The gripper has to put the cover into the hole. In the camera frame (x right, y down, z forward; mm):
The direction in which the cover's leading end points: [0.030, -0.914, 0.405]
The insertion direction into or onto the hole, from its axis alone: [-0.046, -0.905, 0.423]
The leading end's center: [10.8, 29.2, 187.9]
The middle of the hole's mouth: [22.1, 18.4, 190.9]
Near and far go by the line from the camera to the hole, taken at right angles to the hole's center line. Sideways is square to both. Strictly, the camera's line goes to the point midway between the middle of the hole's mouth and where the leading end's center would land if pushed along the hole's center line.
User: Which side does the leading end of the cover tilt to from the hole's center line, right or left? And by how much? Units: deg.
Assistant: 4° right
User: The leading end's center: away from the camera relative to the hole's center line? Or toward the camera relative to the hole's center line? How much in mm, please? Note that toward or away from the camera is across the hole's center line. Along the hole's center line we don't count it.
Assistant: 0.6 mm away
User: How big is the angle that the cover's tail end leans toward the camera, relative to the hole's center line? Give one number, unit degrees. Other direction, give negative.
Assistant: -1
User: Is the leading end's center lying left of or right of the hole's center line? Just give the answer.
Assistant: Left
